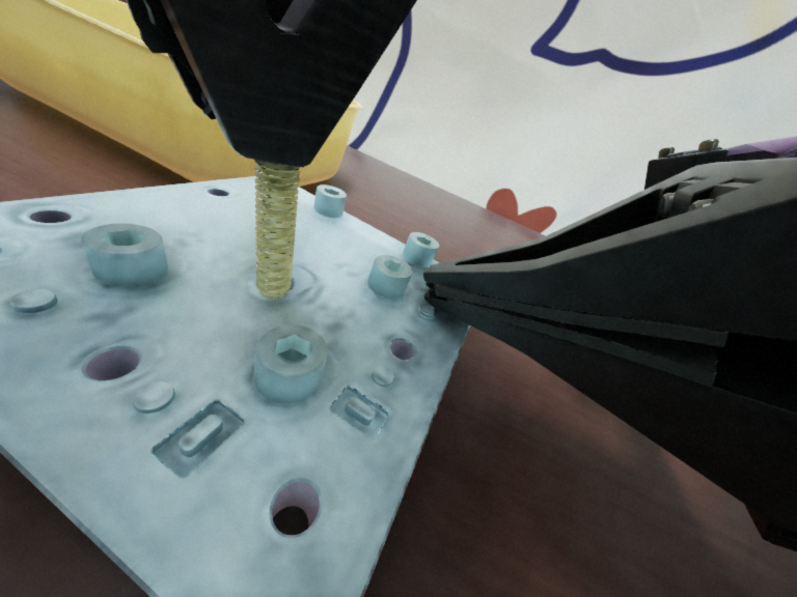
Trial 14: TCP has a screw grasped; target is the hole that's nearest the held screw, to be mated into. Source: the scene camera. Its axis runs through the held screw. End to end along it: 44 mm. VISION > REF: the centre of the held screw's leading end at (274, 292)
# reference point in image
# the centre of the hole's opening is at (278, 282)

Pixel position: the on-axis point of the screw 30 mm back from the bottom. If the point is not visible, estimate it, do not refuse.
(278, 170)

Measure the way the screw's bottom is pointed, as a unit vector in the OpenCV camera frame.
[-0.29, 0.75, 0.59]

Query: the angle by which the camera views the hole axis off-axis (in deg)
52°

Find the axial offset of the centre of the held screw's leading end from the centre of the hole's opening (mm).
2 mm

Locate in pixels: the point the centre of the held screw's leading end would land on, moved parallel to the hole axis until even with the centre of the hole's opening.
(274, 296)

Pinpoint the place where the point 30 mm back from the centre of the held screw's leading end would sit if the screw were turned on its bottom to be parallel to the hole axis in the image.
(285, 171)

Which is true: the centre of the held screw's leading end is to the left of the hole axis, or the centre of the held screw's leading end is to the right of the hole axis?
Left

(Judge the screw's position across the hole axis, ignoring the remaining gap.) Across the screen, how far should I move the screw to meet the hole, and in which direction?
1 mm to the right

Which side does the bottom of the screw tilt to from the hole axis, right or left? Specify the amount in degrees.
Right, 2°

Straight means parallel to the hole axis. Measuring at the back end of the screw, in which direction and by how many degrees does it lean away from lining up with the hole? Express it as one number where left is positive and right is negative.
+2°

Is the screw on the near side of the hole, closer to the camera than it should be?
Yes

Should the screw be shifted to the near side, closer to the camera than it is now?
No
